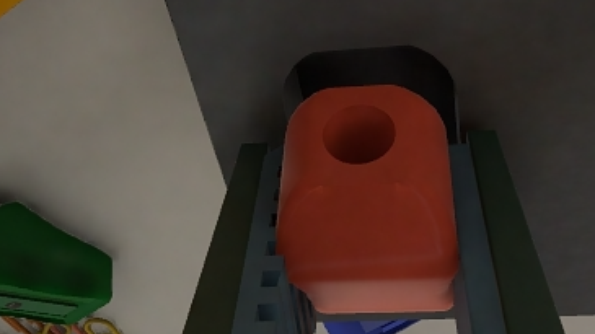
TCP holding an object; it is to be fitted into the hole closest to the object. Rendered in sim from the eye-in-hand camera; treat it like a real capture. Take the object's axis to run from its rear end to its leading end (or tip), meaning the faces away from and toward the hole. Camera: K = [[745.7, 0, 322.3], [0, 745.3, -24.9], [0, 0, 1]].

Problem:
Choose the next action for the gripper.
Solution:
Tilt the object's rear end 6° toward the viewer, pivoting on its leading end. Then slide it straight in.
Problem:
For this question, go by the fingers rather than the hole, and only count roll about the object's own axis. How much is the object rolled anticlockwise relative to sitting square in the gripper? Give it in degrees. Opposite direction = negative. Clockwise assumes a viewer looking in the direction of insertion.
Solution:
1
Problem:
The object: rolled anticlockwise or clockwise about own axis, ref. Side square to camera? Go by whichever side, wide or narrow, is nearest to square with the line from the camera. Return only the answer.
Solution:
Anticlockwise
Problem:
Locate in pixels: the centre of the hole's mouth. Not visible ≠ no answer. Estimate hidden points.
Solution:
(377, 156)
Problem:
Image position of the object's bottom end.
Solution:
(372, 174)
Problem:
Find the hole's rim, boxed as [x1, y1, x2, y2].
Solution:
[282, 45, 465, 245]
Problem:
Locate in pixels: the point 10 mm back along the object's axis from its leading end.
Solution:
(373, 245)
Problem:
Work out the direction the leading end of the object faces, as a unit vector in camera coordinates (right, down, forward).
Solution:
[0.04, -0.64, 0.76]
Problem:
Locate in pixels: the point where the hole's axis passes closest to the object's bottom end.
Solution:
(377, 172)
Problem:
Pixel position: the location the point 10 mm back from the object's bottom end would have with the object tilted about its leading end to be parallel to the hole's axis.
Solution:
(371, 240)
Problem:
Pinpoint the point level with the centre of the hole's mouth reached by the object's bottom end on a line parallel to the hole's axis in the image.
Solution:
(372, 158)
